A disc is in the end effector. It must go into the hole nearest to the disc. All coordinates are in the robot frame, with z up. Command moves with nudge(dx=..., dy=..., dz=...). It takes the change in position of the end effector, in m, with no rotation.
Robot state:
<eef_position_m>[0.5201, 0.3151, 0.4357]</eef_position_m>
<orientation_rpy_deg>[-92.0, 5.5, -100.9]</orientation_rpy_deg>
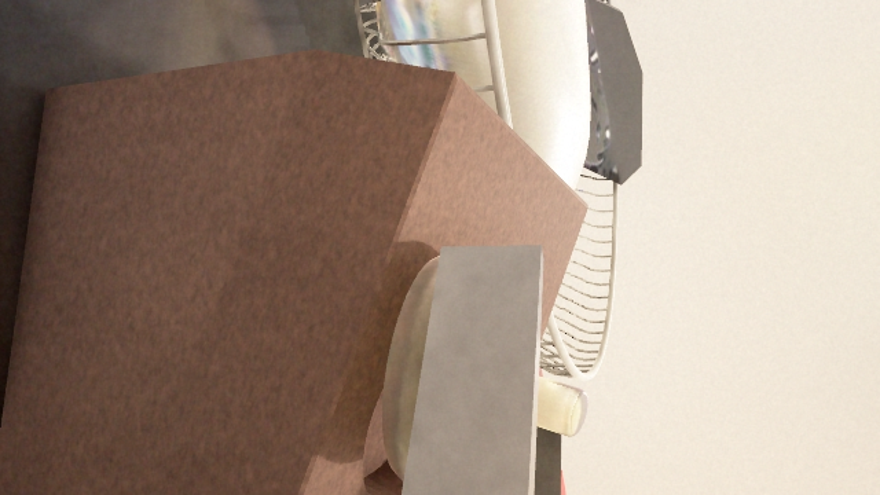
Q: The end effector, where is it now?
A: [0.5201, 0.3151, 0.4357]
